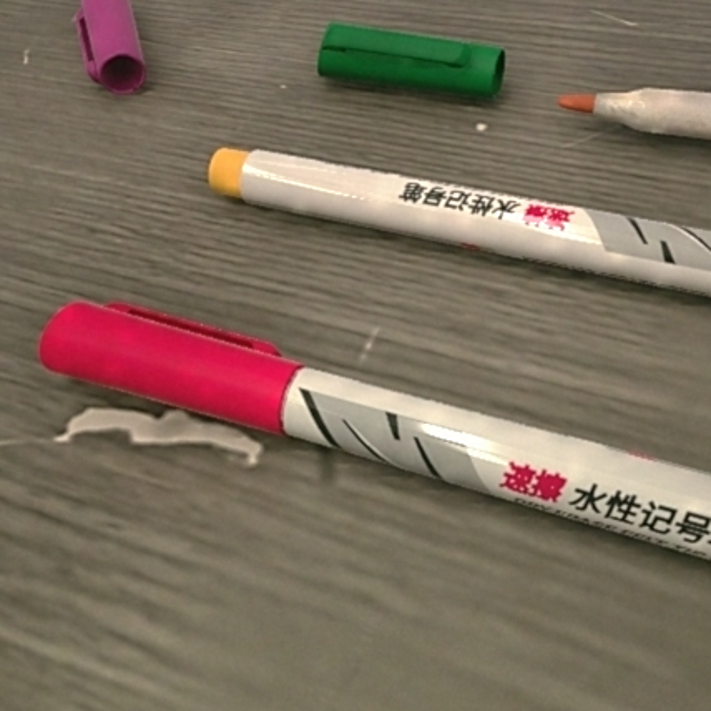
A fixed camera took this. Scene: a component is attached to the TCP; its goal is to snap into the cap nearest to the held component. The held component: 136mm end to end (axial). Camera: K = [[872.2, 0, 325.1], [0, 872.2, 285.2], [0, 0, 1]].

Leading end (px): (557, 101)
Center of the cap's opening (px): (499, 73)
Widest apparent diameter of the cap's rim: 45 px
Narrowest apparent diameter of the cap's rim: 9 px
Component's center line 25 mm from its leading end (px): (691, 114)
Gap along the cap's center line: 13.9 mm
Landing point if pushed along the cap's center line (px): (489, 91)
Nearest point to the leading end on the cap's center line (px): (565, 82)
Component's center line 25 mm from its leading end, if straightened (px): (689, 120)
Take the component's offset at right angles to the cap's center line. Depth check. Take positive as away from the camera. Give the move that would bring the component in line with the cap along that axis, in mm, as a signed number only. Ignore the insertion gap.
+6.2
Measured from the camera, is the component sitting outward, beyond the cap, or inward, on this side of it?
Inward
